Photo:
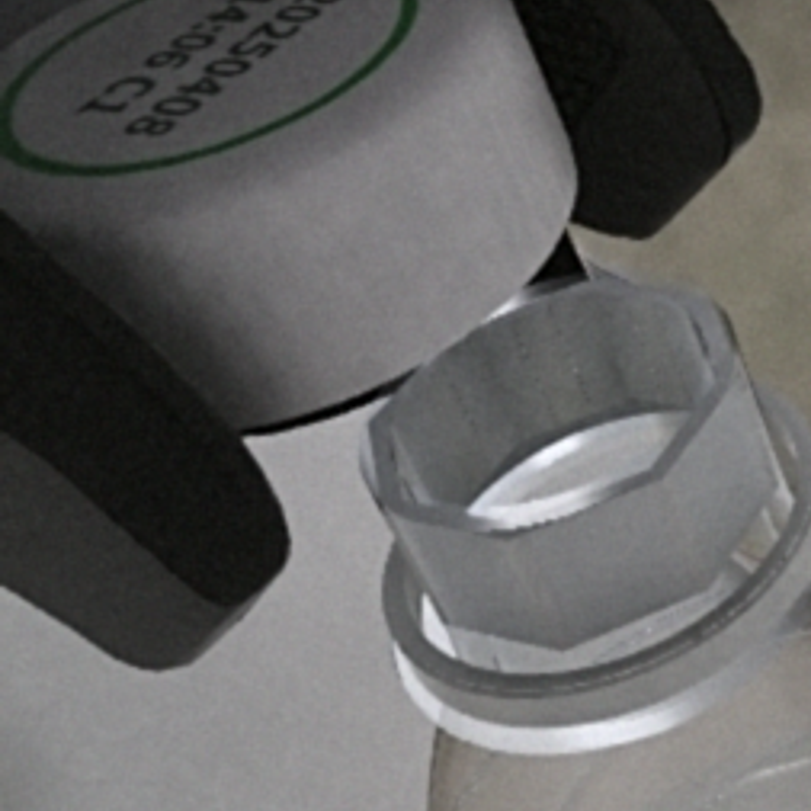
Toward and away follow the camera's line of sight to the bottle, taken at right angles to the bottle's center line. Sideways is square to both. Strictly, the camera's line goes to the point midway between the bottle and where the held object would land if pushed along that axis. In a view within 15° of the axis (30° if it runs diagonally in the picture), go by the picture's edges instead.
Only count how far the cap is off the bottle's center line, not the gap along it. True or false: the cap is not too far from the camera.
True

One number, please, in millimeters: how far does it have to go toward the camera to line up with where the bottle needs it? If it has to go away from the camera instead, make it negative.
-1.2 mm

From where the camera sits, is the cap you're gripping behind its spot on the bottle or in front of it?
In front

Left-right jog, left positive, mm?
-8.8 mm

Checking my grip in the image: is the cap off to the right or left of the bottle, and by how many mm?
Left, 8.8 mm
